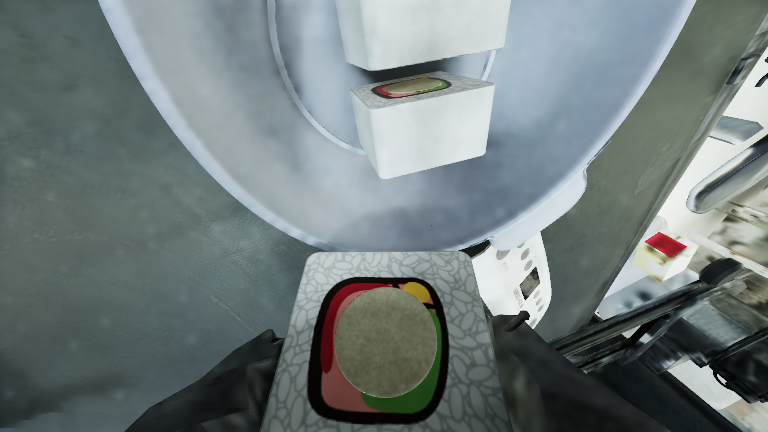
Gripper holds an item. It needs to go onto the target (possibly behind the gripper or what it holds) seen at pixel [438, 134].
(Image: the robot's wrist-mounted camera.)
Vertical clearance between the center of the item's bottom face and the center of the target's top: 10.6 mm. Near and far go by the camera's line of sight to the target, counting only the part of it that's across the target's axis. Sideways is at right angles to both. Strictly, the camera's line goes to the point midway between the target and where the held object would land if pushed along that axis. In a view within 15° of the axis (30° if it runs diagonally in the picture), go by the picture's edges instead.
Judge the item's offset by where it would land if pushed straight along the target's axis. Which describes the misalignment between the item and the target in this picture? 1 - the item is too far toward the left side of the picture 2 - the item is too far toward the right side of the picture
1
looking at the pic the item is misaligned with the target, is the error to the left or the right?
to the left
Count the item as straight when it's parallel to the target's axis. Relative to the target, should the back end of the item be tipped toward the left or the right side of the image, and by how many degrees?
Toward the right side, 20.8 degrees
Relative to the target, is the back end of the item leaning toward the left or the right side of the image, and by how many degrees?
Toward the left side, 20.8 degrees
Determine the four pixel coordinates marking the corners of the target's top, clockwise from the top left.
(374, 109), (497, 82), (487, 154), (385, 181)
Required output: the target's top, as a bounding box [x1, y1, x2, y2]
[374, 82, 497, 181]
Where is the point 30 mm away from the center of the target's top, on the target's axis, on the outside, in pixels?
(504, 180)
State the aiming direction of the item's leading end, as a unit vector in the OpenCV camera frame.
[0.03, -0.74, 0.67]
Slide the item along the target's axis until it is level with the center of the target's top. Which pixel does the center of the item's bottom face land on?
(378, 185)
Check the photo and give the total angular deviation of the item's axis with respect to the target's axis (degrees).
20.9
